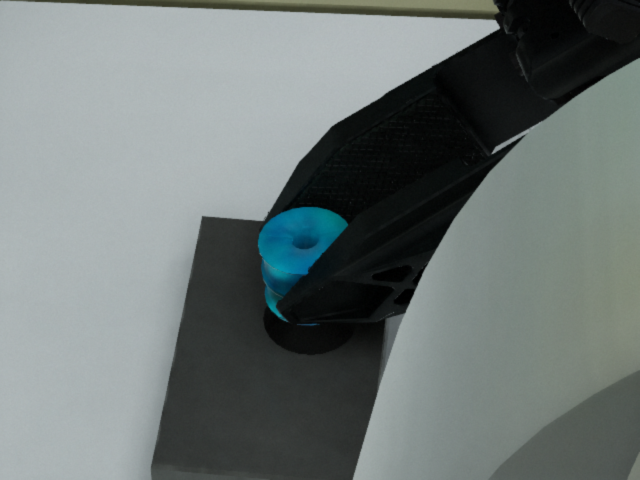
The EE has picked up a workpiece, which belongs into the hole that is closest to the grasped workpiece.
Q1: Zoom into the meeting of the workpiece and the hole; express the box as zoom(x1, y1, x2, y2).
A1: zoom(210, 210, 380, 380)
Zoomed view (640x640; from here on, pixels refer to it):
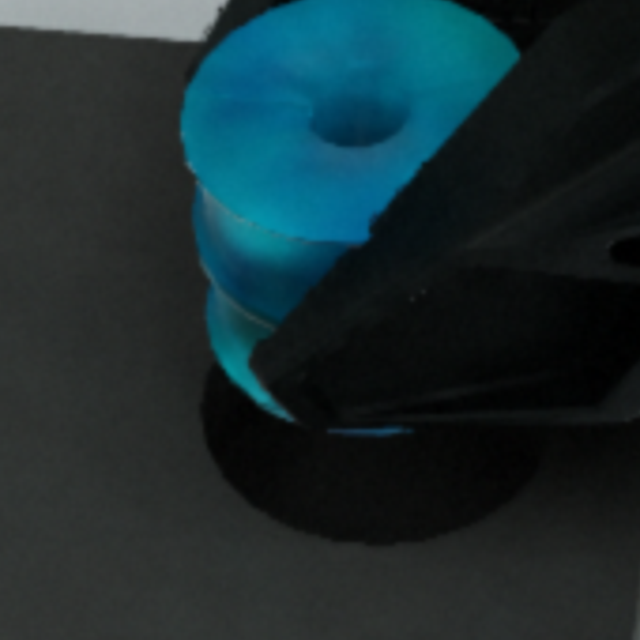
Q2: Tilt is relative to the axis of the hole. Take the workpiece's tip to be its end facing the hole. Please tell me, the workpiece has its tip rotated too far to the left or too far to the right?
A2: Too far to the right.
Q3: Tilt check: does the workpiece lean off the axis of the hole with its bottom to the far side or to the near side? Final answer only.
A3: Near side
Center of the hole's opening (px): (378, 408)
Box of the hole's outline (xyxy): [200, 275, 556, 545]
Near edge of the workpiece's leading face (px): (379, 434)
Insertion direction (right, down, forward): [0.00, 0.68, 0.73]
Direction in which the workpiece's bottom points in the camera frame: [0.08, 0.71, 0.70]
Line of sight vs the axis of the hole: 41°
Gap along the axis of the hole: 9.2 mm
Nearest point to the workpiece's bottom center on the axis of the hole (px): (377, 306)
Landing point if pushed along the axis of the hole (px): (380, 409)
